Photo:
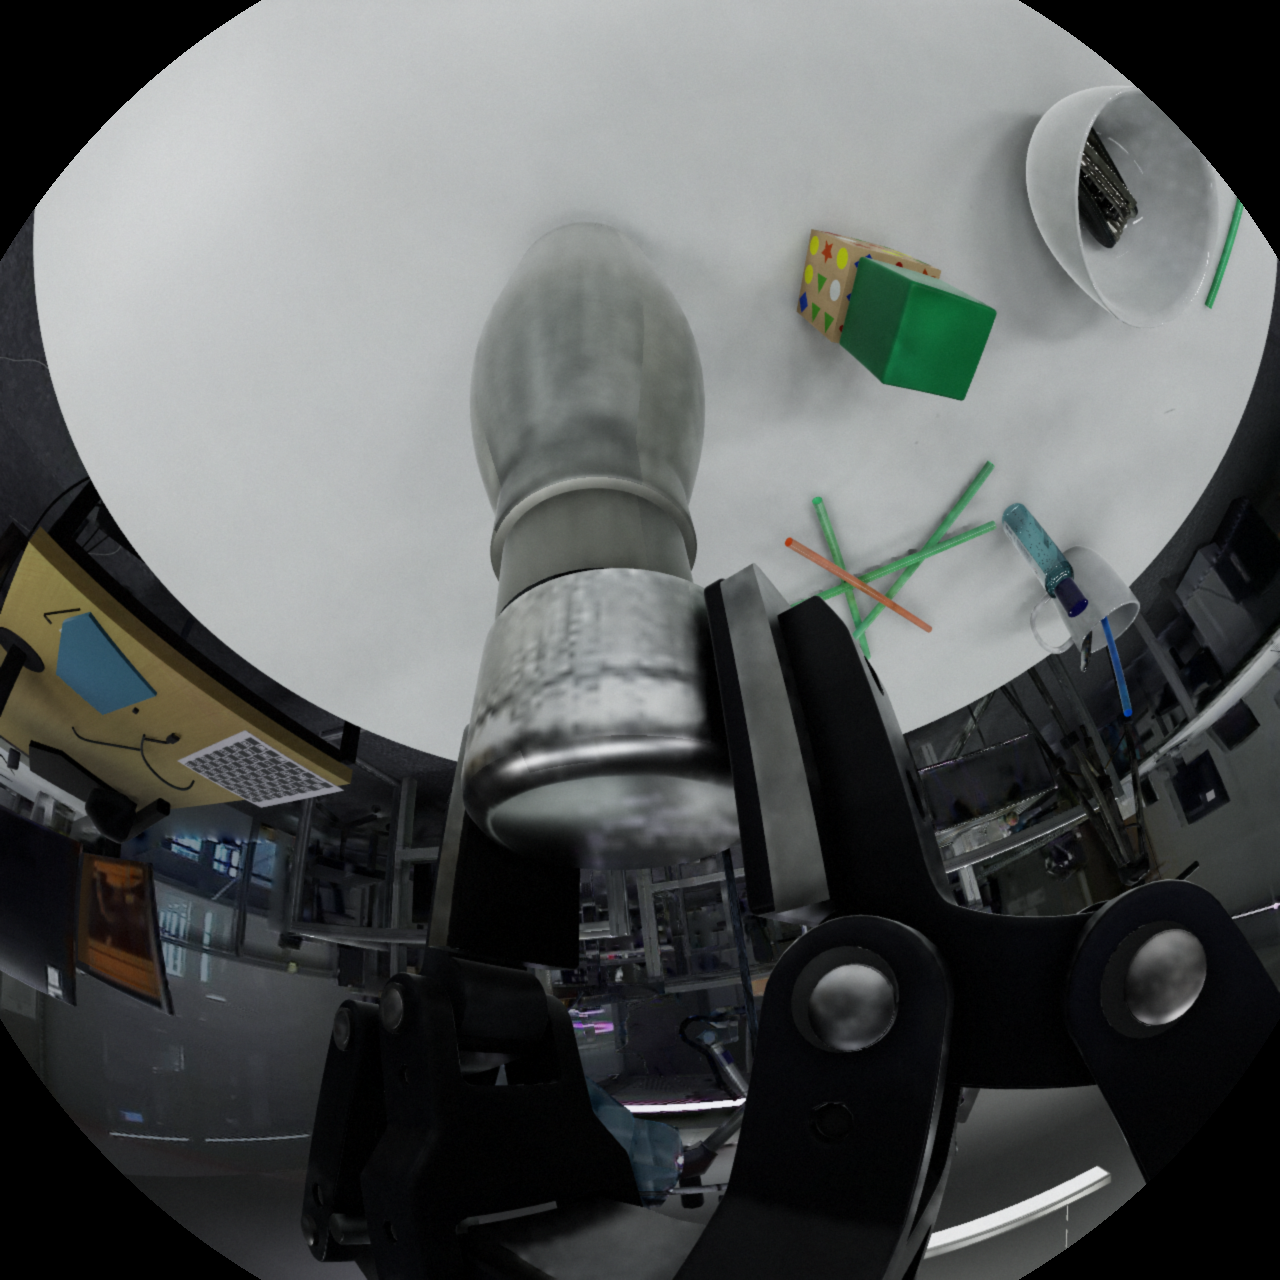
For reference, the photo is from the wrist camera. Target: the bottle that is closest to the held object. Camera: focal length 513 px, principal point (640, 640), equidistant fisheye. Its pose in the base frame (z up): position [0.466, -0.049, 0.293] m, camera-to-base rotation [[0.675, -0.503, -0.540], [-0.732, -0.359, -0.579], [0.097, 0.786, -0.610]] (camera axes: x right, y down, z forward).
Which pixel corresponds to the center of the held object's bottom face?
(617, 664)
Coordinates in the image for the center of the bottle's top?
(598, 644)
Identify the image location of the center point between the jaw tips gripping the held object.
(628, 685)
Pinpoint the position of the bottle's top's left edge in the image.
(494, 651)
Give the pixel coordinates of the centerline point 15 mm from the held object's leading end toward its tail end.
(619, 752)
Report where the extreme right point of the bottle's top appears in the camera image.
(704, 636)
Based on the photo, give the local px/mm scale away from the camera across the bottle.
4.0
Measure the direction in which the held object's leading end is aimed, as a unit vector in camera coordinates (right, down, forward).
[-0.04, -0.74, 0.67]
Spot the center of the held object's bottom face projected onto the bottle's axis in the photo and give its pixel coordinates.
(600, 664)
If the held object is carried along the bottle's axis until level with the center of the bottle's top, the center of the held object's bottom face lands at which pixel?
(615, 644)
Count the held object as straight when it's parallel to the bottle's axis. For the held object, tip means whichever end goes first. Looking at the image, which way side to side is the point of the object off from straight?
Right
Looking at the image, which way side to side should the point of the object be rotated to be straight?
Left
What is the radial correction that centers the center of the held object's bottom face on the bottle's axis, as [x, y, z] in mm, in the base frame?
[-1.5, 2.1, 0.0]
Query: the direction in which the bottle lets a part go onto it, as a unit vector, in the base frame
[0.00, 0.00, -1.00]
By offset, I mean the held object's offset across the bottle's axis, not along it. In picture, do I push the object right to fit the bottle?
No
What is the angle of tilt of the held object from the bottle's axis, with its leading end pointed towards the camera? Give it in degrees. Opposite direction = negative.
-4.4
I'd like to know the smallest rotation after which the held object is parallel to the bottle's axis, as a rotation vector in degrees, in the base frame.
[5, -1, 0]
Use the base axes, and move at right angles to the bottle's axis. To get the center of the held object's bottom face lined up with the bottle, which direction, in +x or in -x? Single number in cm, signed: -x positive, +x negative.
+0.15
